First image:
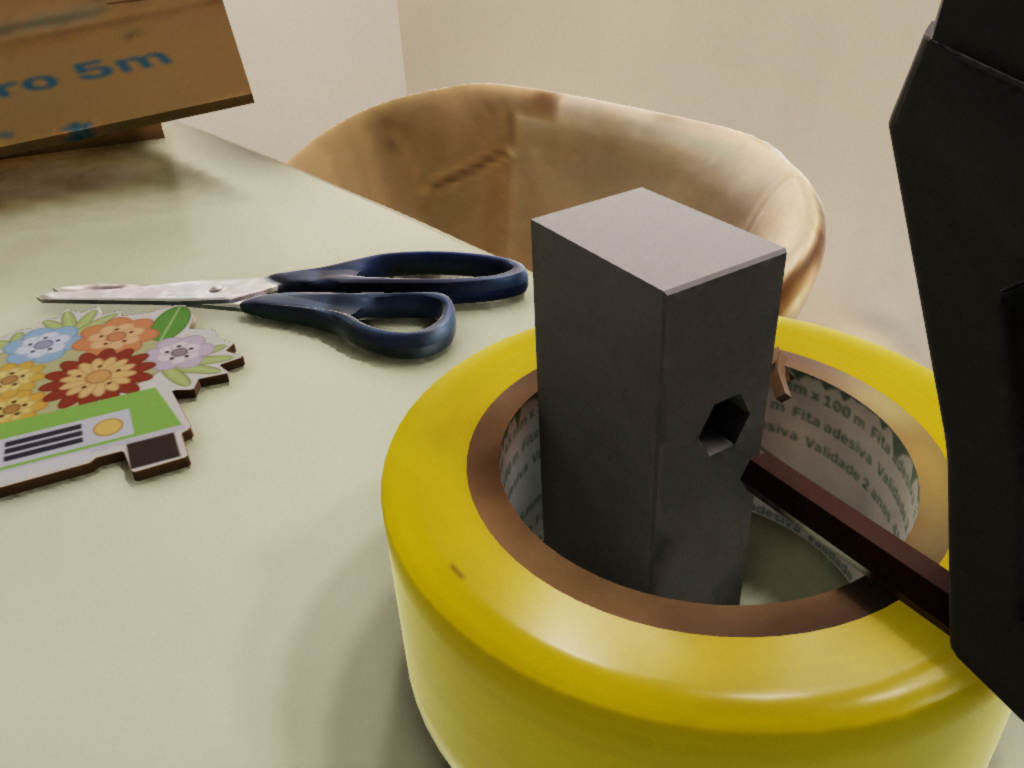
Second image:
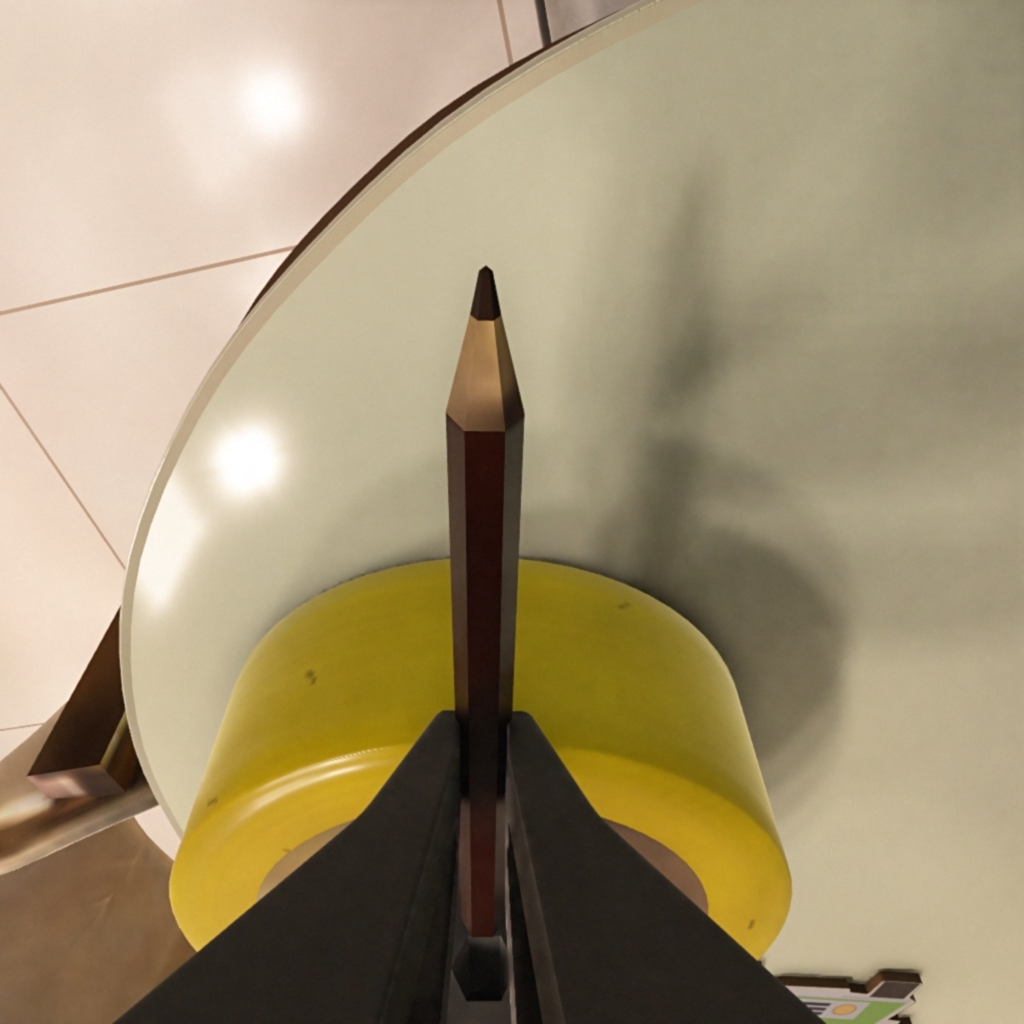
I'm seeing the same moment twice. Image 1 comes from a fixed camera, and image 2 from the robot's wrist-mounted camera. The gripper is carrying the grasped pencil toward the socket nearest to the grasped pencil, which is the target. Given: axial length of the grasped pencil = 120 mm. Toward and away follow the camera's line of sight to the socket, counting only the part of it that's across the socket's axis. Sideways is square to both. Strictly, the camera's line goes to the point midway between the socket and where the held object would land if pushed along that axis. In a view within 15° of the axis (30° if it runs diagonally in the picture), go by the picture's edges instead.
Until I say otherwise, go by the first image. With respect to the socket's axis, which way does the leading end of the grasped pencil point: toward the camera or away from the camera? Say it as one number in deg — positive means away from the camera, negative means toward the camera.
+1.2

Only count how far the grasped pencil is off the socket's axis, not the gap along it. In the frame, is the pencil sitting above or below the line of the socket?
Below

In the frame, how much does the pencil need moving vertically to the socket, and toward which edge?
3 mm, toward the top edge

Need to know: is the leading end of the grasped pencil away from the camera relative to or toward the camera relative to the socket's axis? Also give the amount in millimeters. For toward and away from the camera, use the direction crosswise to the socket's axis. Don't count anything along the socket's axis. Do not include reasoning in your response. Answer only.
Away, 4 mm

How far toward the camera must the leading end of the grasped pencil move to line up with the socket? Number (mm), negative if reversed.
+4
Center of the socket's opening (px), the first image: (724, 425)
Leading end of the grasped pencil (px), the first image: (756, 470)
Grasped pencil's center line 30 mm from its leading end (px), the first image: (908, 575)
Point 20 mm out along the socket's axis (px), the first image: (815, 485)
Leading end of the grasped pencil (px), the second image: (482, 918)
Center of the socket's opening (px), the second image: (483, 967)
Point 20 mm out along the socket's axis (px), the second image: (482, 913)
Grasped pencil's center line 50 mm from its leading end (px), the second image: (483, 752)
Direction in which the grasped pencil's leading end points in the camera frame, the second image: [-0.03, 0.78, 0.62]
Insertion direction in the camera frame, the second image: [-0.01, 0.79, 0.61]
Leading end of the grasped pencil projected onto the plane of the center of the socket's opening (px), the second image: (483, 938)
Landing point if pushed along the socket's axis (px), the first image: (723, 447)
